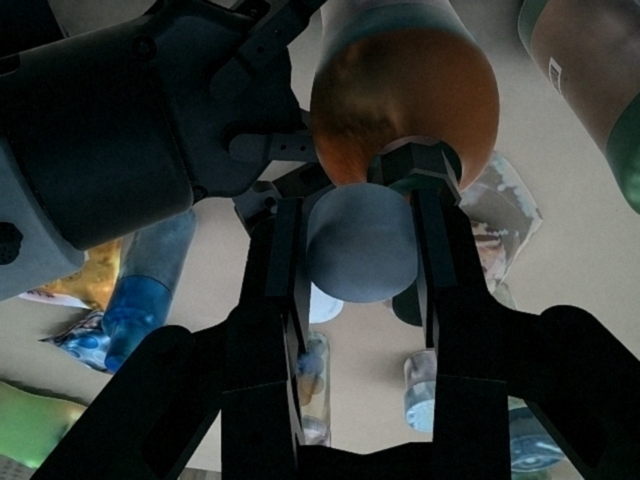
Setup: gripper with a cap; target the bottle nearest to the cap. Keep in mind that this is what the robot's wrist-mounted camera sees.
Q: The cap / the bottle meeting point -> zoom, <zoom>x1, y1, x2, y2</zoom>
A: <zoom>210, 40, 530, 360</zoom>
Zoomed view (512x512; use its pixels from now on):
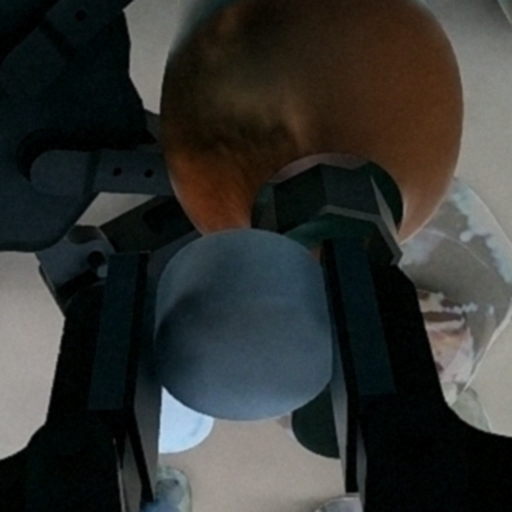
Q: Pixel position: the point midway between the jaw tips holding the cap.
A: (239, 309)
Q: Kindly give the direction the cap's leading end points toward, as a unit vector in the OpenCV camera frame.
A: [0.03, -0.69, 0.72]
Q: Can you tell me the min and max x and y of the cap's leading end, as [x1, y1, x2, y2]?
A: [157, 225, 327, 352]
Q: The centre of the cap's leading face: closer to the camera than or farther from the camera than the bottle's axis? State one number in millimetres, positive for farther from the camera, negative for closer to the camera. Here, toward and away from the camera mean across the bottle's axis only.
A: 1
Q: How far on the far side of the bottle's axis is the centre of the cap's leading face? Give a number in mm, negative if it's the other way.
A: 1
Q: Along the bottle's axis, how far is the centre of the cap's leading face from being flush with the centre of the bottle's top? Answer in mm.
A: 4 mm
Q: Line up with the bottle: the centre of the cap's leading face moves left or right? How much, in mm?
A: right, 16 mm
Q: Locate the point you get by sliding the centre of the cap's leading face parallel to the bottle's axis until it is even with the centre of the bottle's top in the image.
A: (241, 280)
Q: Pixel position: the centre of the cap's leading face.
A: (242, 293)
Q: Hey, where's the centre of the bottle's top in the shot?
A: (331, 263)
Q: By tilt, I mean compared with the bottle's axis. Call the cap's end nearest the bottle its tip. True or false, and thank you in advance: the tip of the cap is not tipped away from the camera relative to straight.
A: True
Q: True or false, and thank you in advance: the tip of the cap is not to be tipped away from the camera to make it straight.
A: False
